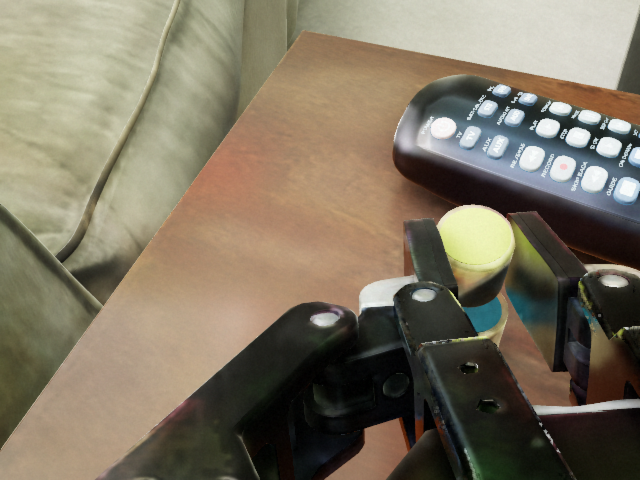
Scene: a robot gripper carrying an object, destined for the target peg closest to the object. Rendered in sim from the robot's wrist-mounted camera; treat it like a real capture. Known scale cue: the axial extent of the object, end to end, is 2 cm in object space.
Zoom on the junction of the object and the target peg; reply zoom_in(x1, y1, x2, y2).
zoom_in(390, 160, 590, 360)
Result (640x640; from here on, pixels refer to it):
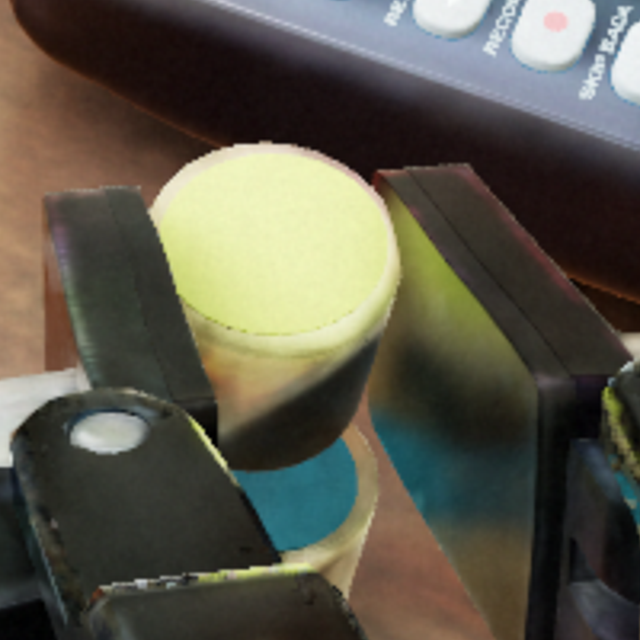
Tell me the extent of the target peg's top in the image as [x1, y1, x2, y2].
[158, 376, 380, 552]
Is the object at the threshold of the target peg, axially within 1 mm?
No
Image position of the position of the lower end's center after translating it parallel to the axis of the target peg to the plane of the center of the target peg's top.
(226, 448)
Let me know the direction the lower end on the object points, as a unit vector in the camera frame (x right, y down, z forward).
[0.06, 0.54, 0.84]
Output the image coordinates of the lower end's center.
(243, 373)
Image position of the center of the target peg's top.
(269, 461)
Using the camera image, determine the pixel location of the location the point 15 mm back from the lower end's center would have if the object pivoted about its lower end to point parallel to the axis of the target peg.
(271, 245)
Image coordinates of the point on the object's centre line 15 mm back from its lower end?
(266, 272)
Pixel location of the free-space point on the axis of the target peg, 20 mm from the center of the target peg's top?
(308, 300)
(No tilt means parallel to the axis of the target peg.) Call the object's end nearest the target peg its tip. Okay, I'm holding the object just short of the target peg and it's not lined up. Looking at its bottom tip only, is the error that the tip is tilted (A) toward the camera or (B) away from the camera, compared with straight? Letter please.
B
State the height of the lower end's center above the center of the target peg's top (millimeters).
10 mm
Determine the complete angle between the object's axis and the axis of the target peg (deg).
10°
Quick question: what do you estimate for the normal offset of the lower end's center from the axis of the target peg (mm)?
4 mm
